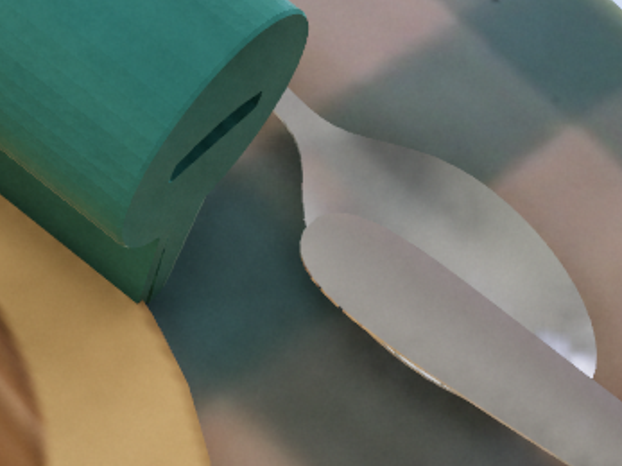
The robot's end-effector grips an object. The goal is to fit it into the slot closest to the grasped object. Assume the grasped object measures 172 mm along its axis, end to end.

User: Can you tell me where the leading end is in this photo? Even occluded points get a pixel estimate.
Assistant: (310, 224)
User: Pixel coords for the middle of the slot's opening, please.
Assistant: (218, 132)
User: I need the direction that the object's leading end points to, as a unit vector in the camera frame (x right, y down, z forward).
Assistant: [-0.79, -0.59, 0.19]
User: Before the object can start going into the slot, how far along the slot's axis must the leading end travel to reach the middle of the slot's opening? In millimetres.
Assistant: 17.5 mm
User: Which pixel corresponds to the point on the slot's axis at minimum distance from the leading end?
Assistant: (322, 213)
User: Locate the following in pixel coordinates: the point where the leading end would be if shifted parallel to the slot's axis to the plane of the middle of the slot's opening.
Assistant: (204, 142)
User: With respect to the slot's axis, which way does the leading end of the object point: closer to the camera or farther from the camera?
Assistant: farther
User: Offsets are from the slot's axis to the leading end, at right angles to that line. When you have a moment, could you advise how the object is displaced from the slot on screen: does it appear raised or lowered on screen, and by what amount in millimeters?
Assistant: Lowered, 2.2 mm
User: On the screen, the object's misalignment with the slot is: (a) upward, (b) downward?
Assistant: (b) downward
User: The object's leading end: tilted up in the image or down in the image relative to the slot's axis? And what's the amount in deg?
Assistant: 0°
